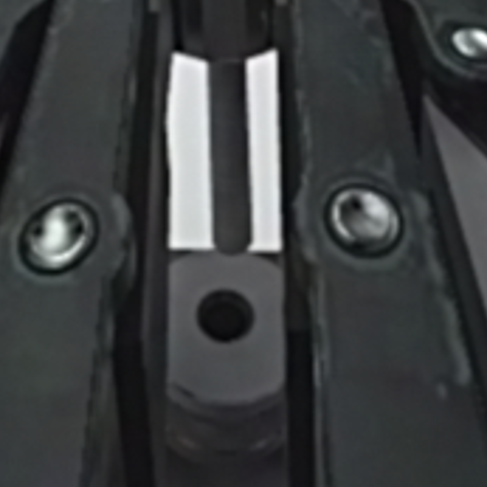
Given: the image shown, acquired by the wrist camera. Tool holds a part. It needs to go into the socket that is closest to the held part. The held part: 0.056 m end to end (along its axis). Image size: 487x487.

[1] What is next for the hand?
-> Tilt the part's upper end 6° to the right and 16° nearer to the camera, pivoting on its lower end. Move the part 0.5 mm to the left and 2.7 mm further from the camera. Then guide it straight in.

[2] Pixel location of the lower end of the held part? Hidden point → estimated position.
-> (232, 247)

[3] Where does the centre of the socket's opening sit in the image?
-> (225, 315)

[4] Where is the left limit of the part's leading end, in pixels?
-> (211, 247)

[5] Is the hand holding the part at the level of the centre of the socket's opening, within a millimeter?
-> no

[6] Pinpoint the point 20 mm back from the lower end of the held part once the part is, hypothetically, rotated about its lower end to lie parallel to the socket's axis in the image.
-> (240, 112)

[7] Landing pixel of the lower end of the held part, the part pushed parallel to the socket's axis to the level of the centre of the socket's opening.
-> (228, 333)
